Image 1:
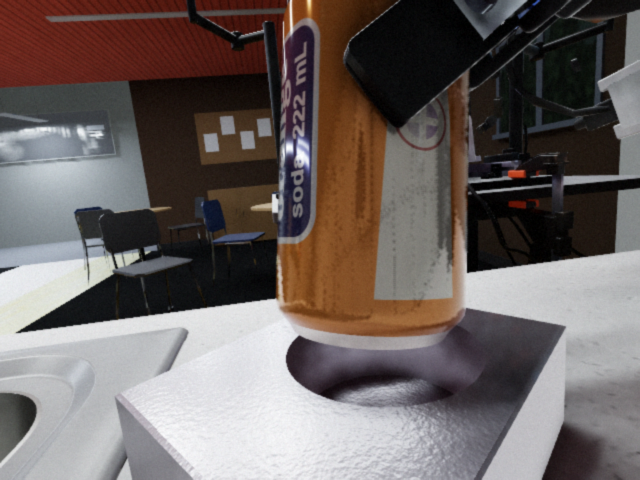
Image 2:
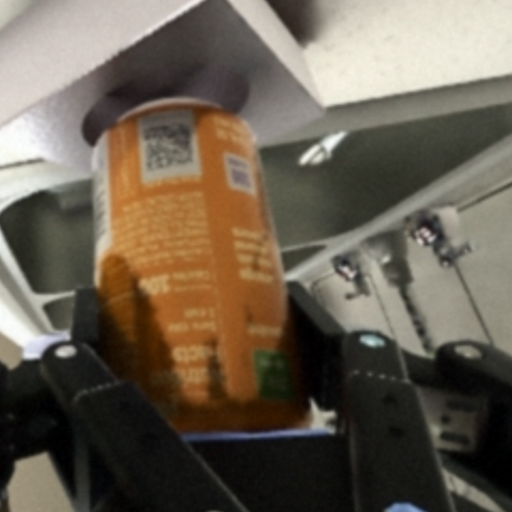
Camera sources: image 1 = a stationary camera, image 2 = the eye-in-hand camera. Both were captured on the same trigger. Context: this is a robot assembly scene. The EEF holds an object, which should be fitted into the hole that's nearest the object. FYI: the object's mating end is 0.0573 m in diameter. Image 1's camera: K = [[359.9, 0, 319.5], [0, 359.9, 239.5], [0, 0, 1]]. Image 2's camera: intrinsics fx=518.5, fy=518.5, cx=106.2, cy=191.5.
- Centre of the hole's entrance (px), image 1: x=381, y=346
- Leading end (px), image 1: x=367, y=330
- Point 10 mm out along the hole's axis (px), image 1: x=379, y=317
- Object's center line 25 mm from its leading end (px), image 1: x=368, y=250
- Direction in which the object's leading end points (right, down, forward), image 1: [-0.02, 1.00, -0.02]
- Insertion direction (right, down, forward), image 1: [0.09, 0.98, 0.17]
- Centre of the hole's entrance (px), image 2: x=165, y=115
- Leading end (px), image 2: x=171, y=137
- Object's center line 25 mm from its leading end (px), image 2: x=178, y=198
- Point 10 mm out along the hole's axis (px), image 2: x=172, y=140
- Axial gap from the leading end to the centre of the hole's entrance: 6.8 mm
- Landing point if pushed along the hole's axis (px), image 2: x=166, y=121
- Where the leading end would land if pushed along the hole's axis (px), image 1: x=368, y=350

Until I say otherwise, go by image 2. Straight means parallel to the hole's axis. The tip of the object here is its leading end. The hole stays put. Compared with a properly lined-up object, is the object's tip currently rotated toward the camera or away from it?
The tip is rotated 10° away from the camera.

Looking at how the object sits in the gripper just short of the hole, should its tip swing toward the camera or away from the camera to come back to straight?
Its tip should swing 10° toward the camera.

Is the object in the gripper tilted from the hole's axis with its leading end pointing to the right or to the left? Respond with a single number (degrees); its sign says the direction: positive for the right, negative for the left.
8

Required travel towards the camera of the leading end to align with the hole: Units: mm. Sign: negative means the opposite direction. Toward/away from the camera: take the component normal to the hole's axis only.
4.5

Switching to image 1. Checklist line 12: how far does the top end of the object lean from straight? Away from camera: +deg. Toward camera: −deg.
12°

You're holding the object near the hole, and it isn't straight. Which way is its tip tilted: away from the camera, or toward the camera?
toward
